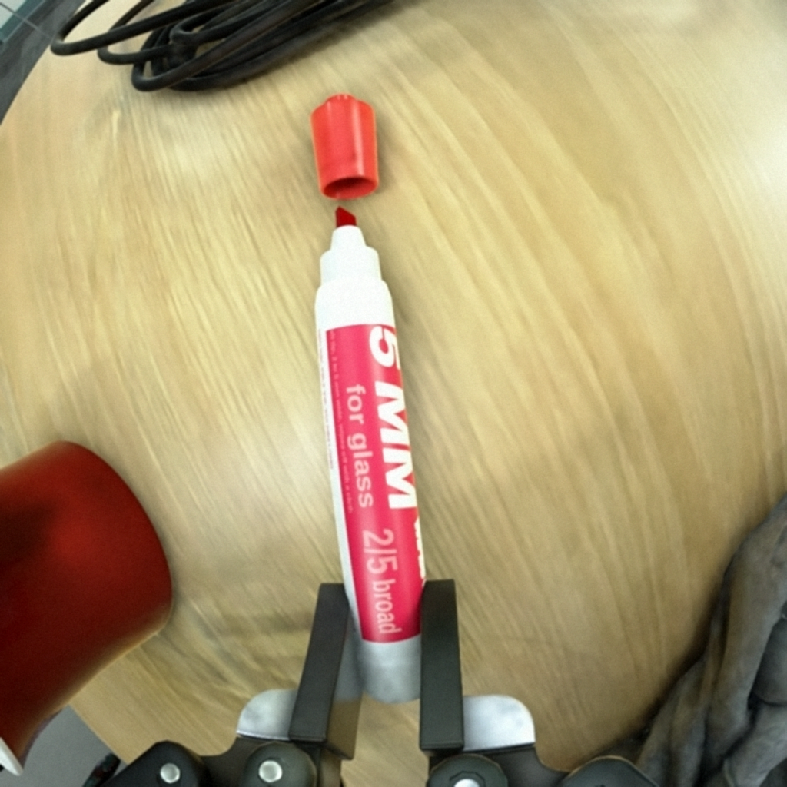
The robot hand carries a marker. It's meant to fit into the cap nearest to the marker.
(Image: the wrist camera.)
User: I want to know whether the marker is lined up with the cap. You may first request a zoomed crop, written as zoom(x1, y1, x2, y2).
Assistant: zoom(180, 100, 440, 360)
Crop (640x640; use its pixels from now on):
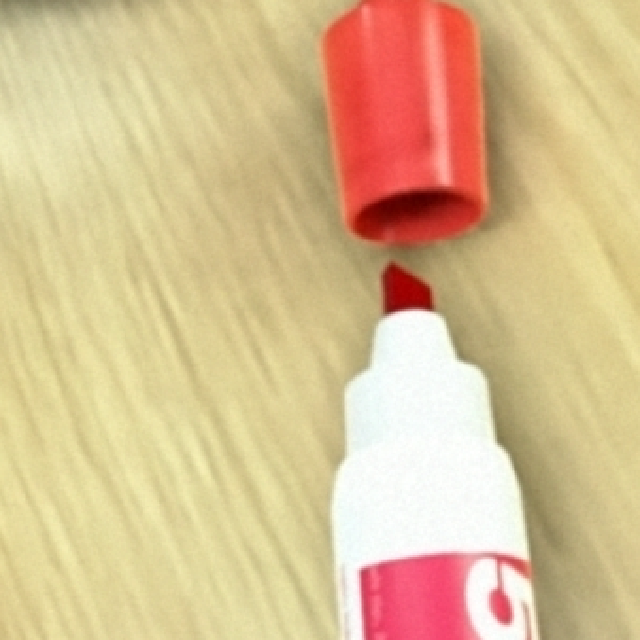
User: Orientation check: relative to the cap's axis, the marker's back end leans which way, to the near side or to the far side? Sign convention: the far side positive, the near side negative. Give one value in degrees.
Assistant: -10
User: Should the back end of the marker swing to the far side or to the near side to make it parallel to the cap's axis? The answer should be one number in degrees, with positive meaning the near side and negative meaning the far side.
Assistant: -10
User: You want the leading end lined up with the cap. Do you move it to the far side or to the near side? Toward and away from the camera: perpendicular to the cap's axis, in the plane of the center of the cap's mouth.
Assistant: far side
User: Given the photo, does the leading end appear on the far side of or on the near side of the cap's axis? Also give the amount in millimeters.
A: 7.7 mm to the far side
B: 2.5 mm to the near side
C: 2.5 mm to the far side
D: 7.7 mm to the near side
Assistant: D
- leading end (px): (397, 268)
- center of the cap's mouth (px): (415, 218)
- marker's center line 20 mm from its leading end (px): (413, 460)
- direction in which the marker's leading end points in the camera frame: [-0.11, -0.99, 0.08]
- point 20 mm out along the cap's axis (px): (433, 395)
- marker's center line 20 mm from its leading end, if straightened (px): (417, 470)
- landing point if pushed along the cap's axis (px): (390, 189)
